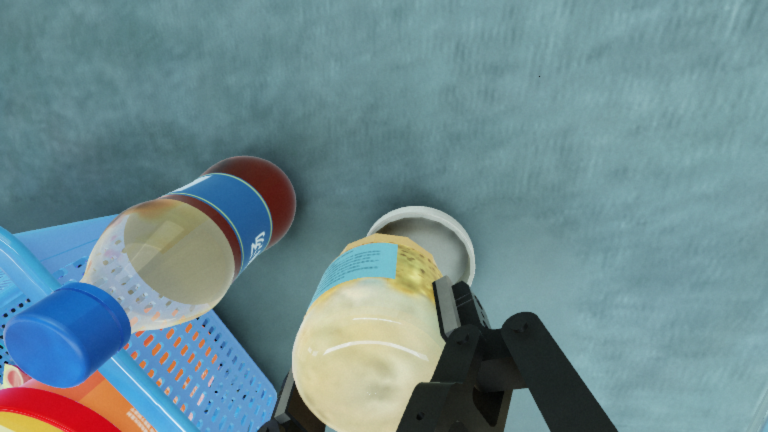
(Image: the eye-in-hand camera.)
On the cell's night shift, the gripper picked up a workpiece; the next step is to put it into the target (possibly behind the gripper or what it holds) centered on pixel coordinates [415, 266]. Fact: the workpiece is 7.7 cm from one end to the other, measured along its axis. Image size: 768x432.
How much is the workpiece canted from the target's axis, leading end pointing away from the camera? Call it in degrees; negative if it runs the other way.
+4

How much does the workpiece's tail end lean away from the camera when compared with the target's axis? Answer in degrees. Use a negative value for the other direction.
-4

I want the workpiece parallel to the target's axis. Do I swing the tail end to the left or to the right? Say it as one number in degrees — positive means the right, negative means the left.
-5

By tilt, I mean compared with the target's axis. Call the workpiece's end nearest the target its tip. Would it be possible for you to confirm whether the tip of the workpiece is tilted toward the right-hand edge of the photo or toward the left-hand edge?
It is tilted toward the left-hand edge.

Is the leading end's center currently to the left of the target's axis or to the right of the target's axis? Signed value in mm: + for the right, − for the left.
-14.5
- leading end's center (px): (385, 286)
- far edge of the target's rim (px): (405, 309)
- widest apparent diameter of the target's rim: 107 px
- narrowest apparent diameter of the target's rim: 93 px
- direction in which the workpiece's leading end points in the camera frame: [0.06, -0.32, 0.95]
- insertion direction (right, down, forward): [0.16, -0.37, 0.91]
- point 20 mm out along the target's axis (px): (413, 283)
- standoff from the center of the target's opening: 26.8 mm
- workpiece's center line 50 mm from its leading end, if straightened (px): (367, 348)
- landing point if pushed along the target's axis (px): (392, 263)
